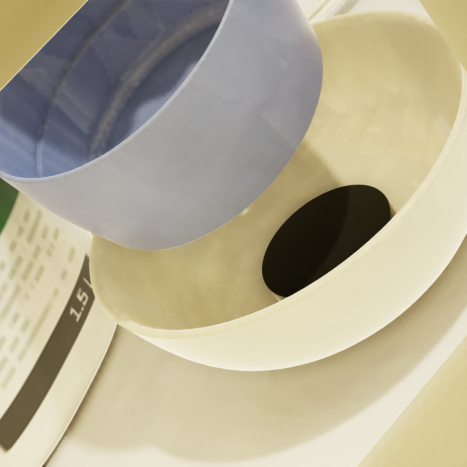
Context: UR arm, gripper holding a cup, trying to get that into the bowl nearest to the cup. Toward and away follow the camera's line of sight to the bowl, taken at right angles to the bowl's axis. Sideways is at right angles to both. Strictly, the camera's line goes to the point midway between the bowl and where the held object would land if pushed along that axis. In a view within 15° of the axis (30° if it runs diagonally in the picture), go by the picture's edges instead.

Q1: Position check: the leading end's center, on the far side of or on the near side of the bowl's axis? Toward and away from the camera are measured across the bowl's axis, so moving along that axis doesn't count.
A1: Far side

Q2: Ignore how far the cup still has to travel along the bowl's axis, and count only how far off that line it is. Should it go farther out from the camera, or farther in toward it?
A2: Farther in toward the camera, 19 mm.

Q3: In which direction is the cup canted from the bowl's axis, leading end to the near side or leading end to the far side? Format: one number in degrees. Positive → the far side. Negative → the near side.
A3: +9

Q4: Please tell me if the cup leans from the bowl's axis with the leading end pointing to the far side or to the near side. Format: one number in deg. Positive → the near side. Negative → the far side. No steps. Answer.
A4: -9

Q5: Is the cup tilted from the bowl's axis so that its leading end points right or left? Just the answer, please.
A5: Right

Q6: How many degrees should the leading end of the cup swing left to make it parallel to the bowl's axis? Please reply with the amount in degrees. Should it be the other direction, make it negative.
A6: +7
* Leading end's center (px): (203, 126)
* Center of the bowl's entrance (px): (268, 164)
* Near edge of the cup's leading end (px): (263, 199)
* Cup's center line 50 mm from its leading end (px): (106, 35)
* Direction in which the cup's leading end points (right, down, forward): [0.58, 0.50, 0.64]
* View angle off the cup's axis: 53°
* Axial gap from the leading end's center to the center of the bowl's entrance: 15 mm
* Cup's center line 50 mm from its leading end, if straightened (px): (112, 13)
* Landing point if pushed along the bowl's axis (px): (229, 158)
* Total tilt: 11°
